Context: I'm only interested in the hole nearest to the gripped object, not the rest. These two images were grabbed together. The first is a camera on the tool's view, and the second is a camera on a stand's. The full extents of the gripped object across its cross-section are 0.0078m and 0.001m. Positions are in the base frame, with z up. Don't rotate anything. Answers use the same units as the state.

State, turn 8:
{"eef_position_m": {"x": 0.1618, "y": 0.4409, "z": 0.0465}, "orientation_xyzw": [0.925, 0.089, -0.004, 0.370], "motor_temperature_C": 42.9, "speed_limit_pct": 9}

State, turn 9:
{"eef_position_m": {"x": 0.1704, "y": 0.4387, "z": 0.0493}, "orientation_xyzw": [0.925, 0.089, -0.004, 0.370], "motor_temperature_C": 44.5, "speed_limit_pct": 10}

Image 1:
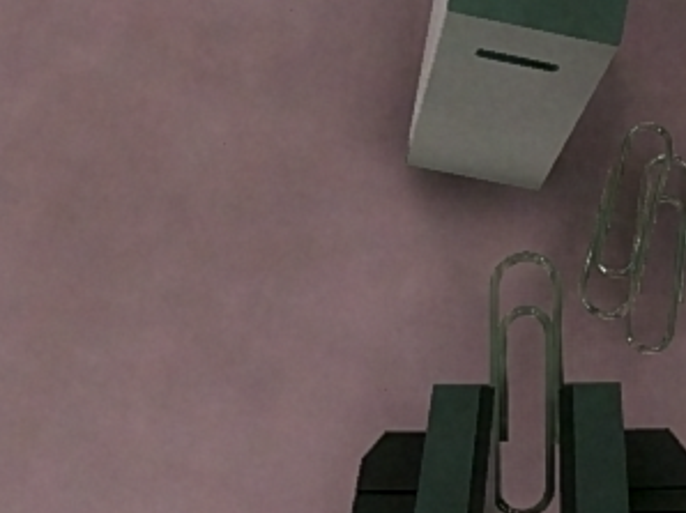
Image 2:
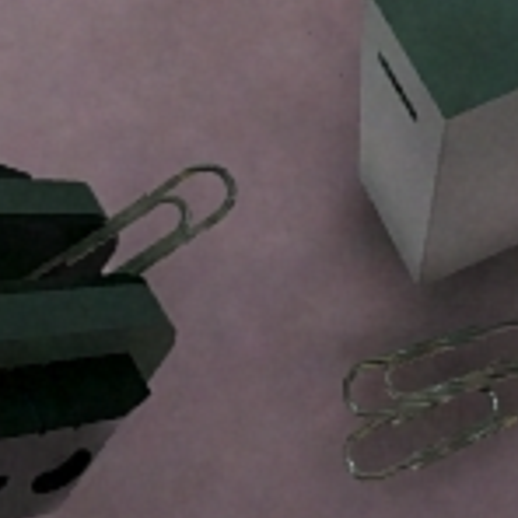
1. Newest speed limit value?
10%

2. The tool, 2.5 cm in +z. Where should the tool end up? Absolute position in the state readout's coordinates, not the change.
{"x": 0.1704, "y": 0.4387, "z": 0.0743}

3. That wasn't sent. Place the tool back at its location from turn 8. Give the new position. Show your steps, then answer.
Now at {"x": 0.1704, "y": 0.4387, "z": 0.0493}
Move by {"x": -0.0086, "y": 0.0022, "z": -0.0028}
x: 0.1704 - 0.0086 = 0.1618
y: 0.4387 + 0.0022 = 0.4409
z: 0.0493 - 0.0028 = 0.0465
Answer: {"x": 0.1618, "y": 0.4409, "z": 0.0465}
